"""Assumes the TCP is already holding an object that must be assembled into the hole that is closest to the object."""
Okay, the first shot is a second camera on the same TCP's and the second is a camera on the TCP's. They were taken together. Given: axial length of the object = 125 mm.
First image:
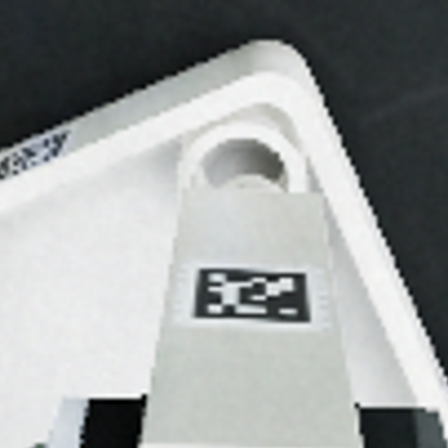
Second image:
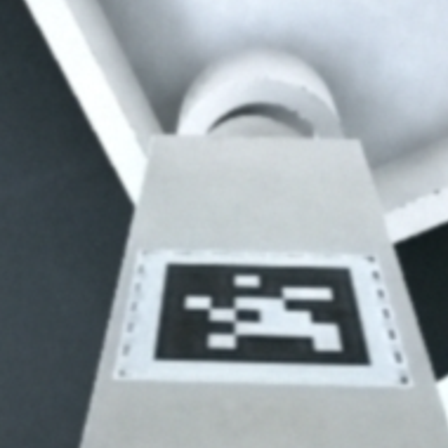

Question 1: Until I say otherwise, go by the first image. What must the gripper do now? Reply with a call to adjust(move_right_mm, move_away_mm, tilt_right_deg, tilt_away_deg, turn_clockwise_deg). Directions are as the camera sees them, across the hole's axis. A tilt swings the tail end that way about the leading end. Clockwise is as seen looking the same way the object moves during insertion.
adjust(-2.0, -3.2, 0, 3, 0)
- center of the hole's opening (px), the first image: [241, 185]
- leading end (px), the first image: [249, 214]
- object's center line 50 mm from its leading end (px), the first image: [248, 307]
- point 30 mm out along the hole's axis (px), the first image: [240, 236]
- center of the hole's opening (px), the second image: [260, 168]
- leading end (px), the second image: [250, 170]
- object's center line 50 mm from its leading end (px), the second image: [253, 308]
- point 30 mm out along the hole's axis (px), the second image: [264, 228]
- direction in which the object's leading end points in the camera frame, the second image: [0.02, -0.53, 0.85]
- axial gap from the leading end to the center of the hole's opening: 10.4 mm
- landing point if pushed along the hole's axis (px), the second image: [249, 151]
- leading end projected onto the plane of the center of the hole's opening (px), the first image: [249, 197]
